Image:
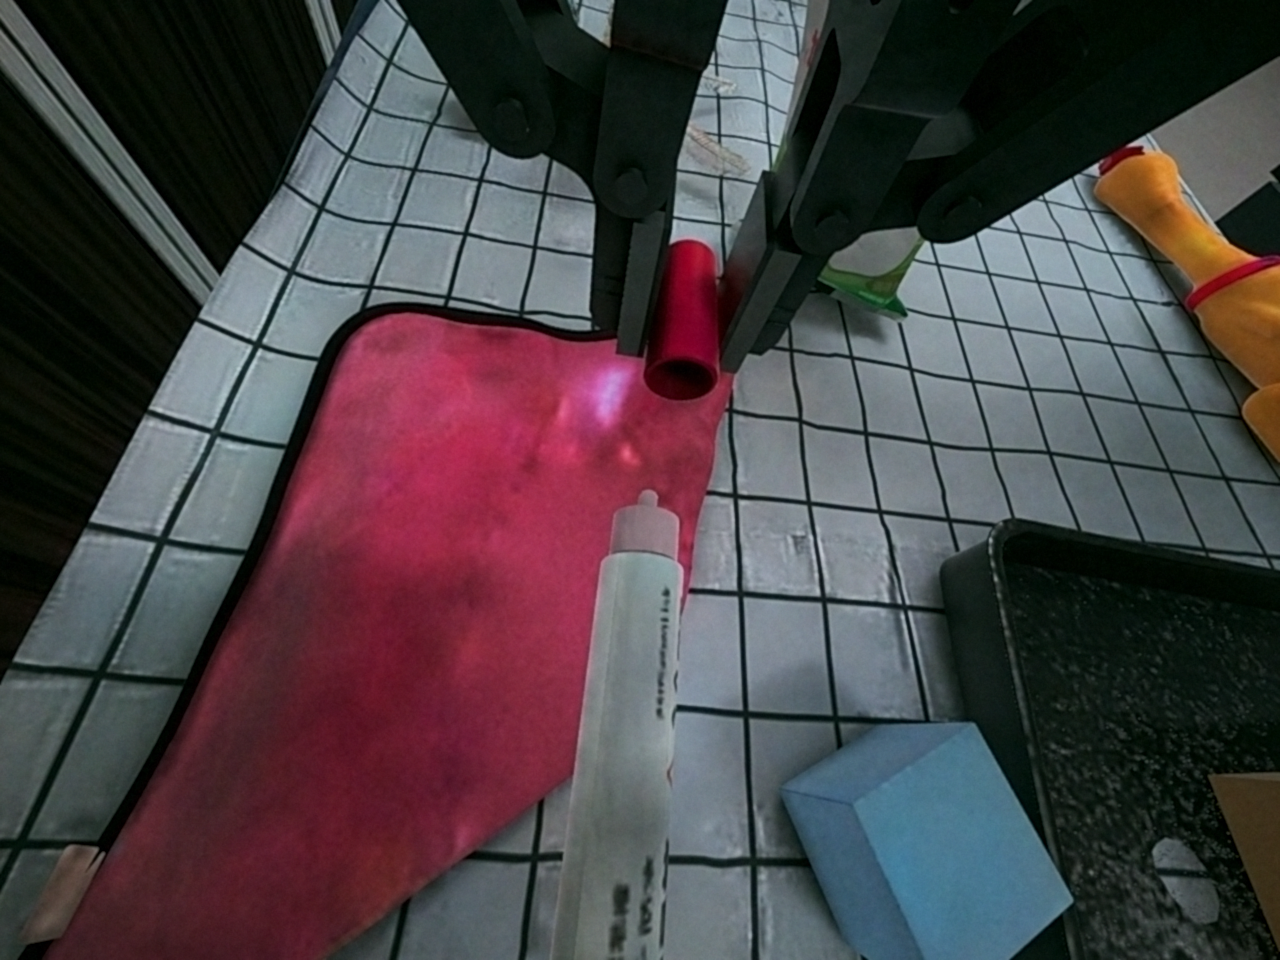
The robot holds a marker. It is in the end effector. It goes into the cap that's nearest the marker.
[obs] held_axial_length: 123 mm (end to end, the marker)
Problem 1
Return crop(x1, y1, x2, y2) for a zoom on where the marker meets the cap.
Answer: crop(390, 290, 900, 800)
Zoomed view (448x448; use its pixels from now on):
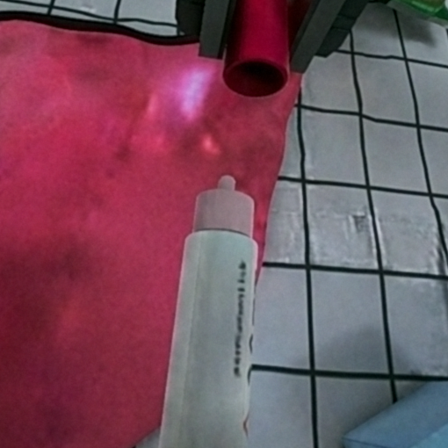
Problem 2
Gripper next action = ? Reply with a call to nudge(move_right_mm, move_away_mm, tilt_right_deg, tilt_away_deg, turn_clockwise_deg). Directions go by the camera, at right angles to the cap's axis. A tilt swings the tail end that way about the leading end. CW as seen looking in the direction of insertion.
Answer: nudge(4.9, -1.9, 0, 1, 0)
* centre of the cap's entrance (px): [255, 79]
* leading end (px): [227, 176]
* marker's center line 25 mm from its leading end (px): [217, 288]
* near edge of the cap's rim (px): [257, 61]
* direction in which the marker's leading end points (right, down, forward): [0.09, -0.89, 0.45]
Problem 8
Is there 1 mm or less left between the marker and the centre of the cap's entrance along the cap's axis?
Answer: no
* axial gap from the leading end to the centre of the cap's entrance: 25.7 mm
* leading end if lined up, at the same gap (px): [249, 174]
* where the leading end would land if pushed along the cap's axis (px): [235, 83]
